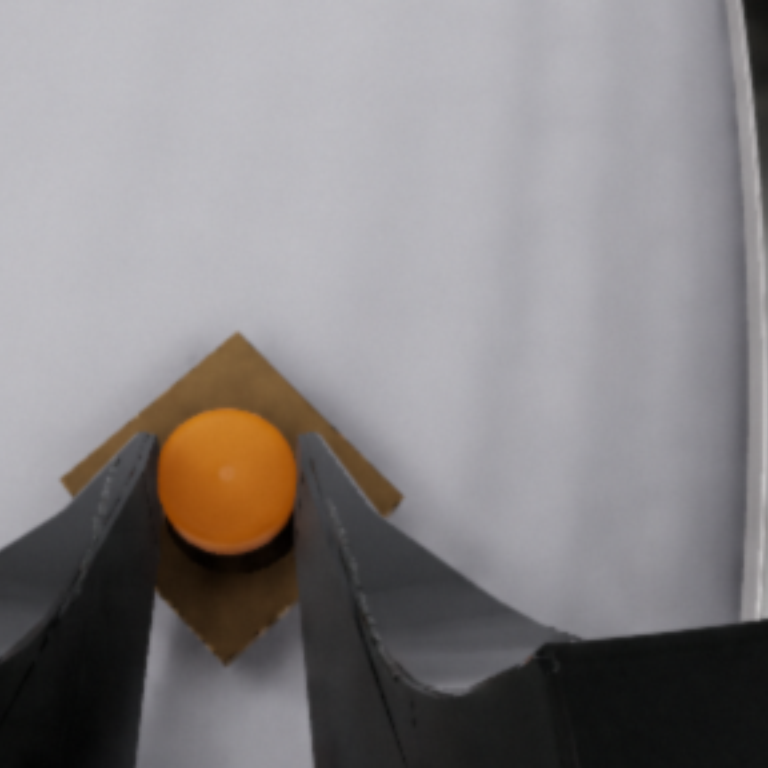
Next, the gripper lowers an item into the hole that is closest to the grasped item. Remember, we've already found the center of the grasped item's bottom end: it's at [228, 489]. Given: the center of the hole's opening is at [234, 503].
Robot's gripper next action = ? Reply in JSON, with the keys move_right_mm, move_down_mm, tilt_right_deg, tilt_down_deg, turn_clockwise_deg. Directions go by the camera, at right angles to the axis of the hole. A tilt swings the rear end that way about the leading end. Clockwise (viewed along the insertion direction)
{"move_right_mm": 1.0, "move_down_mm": 1.9, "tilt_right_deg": 1, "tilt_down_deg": -1, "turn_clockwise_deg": 0}
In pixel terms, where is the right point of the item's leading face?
[295, 489]
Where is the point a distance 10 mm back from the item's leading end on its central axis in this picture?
[226, 475]
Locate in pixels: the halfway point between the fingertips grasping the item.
[224, 424]
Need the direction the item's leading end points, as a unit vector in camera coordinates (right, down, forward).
[-0.01, 0.47, 0.88]
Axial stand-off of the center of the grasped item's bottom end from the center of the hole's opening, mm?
Hard to tell from nearly end-on: roughly 0 to 15 mm. A look from the side would settle it.
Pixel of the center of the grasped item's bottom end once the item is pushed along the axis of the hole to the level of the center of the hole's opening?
[228, 491]
